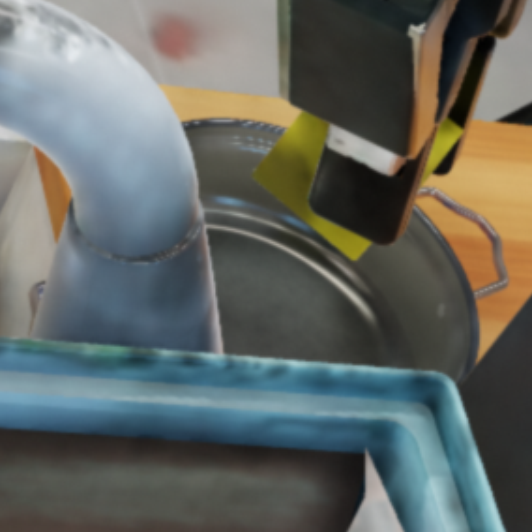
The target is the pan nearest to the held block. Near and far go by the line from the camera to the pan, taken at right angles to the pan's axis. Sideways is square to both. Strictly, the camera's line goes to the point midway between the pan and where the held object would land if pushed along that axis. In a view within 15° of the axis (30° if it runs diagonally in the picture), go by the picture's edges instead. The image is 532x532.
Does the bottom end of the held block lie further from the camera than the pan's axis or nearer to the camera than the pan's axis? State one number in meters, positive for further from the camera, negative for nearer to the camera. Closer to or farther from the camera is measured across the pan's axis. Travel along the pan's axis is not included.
-0.008
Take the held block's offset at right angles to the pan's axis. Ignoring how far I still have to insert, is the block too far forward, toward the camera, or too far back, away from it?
It's too far forward.
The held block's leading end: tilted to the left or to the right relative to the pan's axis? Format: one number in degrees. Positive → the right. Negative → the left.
-7
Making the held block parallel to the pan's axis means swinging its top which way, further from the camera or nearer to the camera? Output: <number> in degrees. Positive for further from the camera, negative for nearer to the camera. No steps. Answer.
0
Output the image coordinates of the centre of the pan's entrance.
(290, 267)
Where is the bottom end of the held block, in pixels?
(325, 189)
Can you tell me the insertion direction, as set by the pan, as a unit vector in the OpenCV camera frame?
[-0.28, 0.71, 0.65]
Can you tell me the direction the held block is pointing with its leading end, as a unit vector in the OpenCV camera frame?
[-0.39, 0.64, 0.67]
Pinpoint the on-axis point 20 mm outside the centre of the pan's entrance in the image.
(322, 214)
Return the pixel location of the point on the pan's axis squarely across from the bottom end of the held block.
(345, 176)
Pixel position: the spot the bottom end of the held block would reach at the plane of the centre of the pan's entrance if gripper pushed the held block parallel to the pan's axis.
(270, 281)
